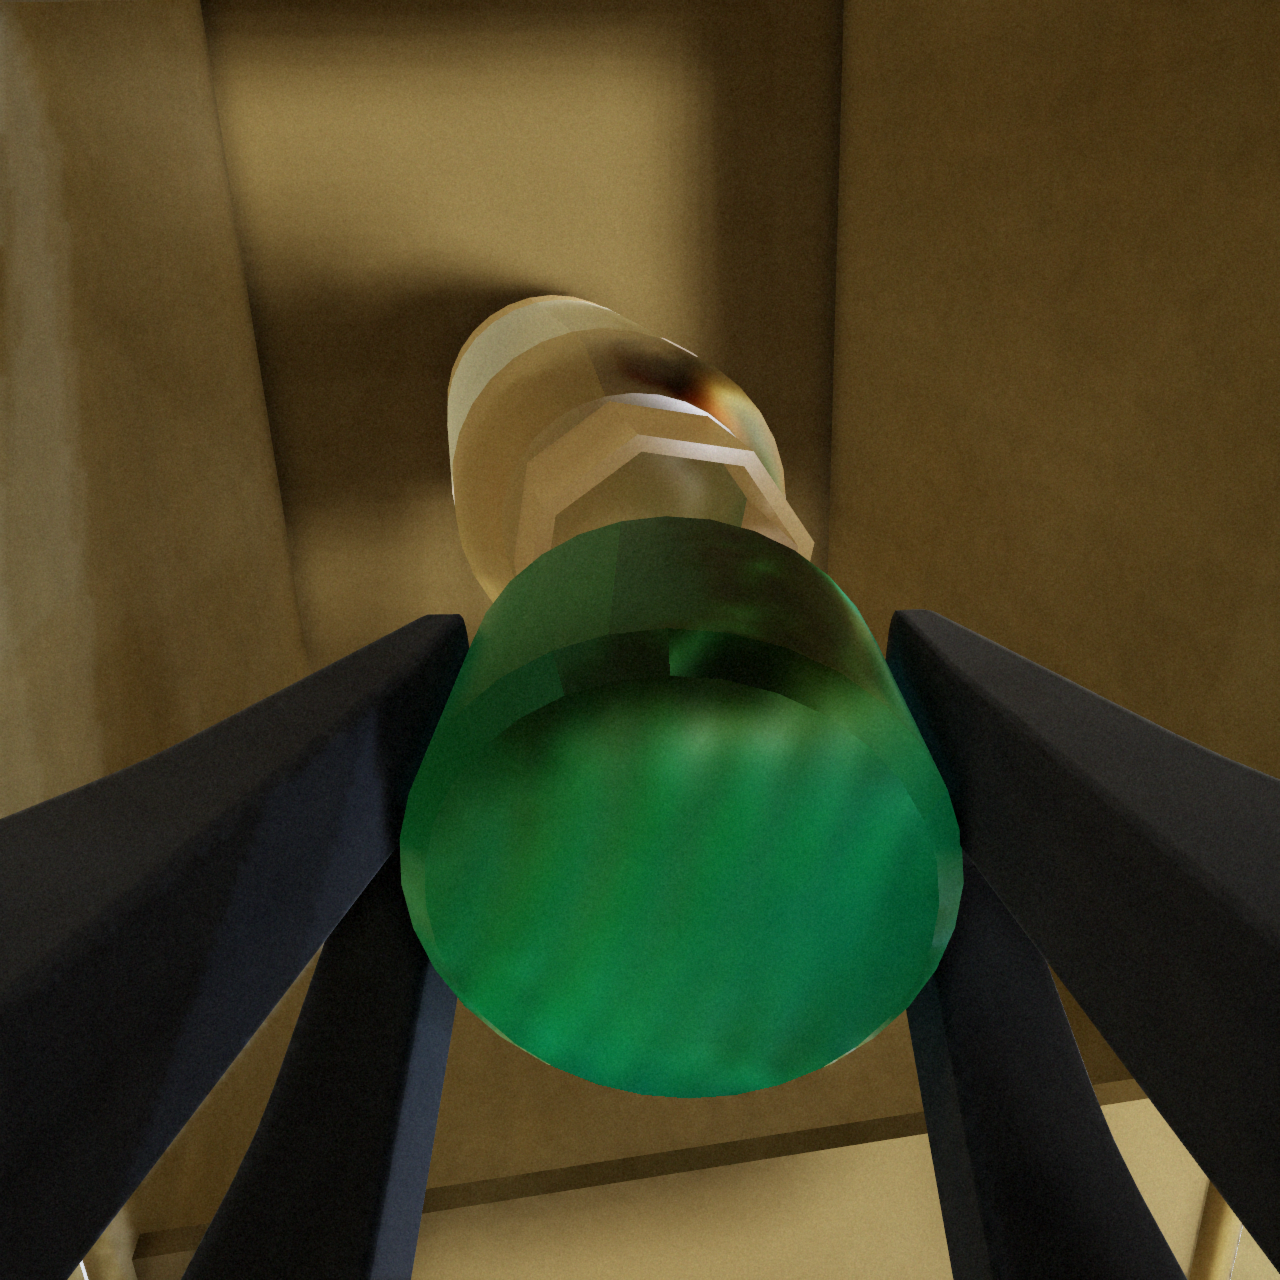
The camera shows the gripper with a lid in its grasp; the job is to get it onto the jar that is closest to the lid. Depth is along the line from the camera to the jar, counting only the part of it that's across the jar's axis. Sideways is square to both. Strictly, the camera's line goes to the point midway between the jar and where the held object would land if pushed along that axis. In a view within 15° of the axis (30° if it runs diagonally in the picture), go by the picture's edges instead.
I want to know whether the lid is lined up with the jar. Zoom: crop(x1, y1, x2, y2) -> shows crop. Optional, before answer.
crop(340, 270, 1030, 960)
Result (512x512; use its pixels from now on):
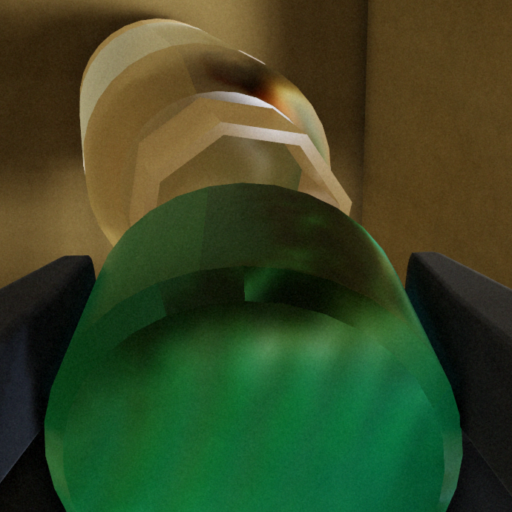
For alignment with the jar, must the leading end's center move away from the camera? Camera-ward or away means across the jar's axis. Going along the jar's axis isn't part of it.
no
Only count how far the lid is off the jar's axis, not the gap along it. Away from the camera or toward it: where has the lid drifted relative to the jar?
Away from it
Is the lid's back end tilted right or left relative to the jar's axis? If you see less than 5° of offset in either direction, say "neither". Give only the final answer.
left
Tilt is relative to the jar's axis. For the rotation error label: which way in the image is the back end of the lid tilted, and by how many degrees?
Left, 10°
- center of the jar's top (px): (245, 231)
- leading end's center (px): (248, 333)
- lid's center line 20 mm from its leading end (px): (246, 447)
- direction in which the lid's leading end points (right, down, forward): [0.04, -0.38, 0.93]
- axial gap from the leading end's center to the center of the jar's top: 19.0 mm
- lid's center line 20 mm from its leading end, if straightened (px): (295, 443)
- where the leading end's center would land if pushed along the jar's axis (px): (219, 266)
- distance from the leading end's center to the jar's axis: 5.4 mm
